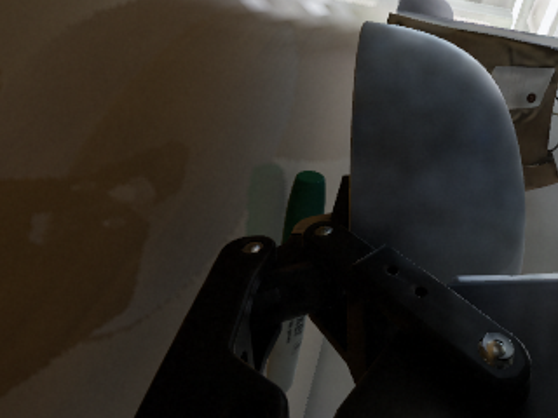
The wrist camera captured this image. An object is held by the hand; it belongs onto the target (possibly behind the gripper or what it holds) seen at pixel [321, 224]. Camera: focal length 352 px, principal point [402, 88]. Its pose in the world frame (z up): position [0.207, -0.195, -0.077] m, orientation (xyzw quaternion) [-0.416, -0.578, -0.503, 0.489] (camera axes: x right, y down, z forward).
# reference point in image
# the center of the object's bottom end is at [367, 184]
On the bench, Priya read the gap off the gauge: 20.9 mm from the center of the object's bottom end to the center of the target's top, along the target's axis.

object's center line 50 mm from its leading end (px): [459, 183]
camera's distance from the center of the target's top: 20.8 cm
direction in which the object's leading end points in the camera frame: [-1.00, 0.01, -0.03]
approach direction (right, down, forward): [-0.98, -0.18, 0.02]
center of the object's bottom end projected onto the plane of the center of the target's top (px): [330, 177]
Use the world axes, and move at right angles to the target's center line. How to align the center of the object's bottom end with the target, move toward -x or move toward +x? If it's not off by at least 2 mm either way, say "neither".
+x
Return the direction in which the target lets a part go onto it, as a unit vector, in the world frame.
[0.00, 0.00, -1.00]
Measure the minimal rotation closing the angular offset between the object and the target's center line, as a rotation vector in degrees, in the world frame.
[1, 11, 0]
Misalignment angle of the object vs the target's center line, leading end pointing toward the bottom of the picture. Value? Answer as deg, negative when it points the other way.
11
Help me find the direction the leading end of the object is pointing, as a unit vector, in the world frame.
[0.19, -0.02, -0.98]
